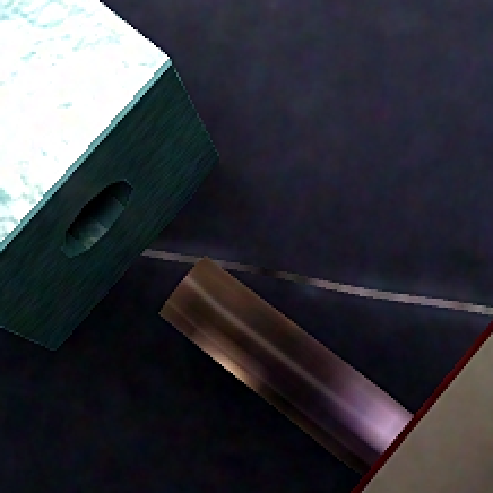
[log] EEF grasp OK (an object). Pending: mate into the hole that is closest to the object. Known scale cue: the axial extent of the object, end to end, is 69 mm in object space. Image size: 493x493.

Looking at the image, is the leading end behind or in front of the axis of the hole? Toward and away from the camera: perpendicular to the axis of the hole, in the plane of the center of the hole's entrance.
Behind
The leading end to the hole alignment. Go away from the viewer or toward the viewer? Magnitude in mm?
Toward, 4.6 mm
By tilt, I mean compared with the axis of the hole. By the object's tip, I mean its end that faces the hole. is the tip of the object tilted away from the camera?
no
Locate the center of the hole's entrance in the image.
[97, 218]
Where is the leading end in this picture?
[182, 285]
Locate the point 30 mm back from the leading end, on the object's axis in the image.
[355, 420]
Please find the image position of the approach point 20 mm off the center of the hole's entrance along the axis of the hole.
[207, 311]
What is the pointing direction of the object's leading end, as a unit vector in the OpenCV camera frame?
[-0.79, -0.62, 0.01]
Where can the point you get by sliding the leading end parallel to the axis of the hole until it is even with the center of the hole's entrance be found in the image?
[109, 223]
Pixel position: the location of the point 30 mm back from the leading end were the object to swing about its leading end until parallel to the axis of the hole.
[350, 427]
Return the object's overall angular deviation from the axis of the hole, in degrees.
9.7°
